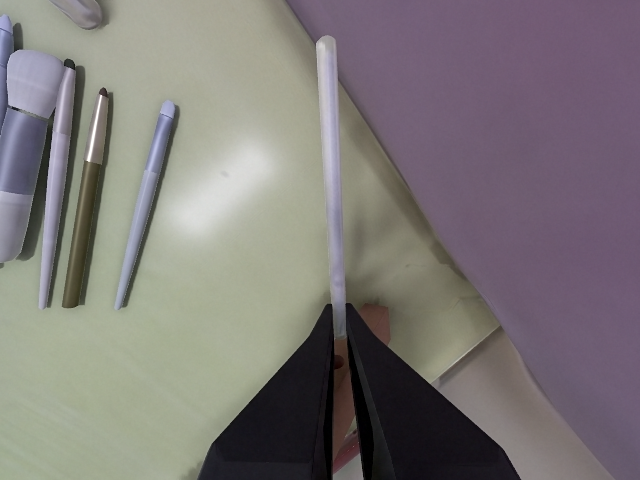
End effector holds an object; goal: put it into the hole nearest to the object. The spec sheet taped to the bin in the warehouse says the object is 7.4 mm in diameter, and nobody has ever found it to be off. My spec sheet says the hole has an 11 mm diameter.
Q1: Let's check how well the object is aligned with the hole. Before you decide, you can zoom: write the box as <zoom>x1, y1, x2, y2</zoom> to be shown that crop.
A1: <zoom>290, 280, 410, 400</zoom>
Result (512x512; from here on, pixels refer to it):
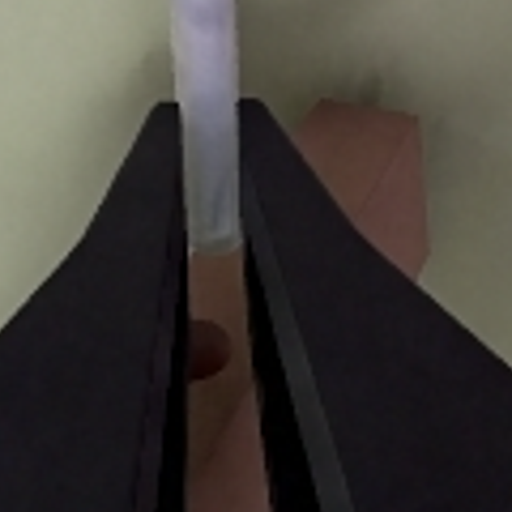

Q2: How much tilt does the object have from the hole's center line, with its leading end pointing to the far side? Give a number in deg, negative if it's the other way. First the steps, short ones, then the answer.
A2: If it were straight, the object would be seen about 55° from end-on
It's seen about 48° from end-on
Its rear end leans 55 - 48 = 7° to the near side, so its leading end points to the far side
=> +7
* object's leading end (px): (213, 241)
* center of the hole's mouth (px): (190, 348)
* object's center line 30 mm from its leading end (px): (203, 30)
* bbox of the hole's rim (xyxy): [148, 318, 232, 381]
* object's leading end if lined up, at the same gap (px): (176, 242)
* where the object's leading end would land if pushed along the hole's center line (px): (226, 348)
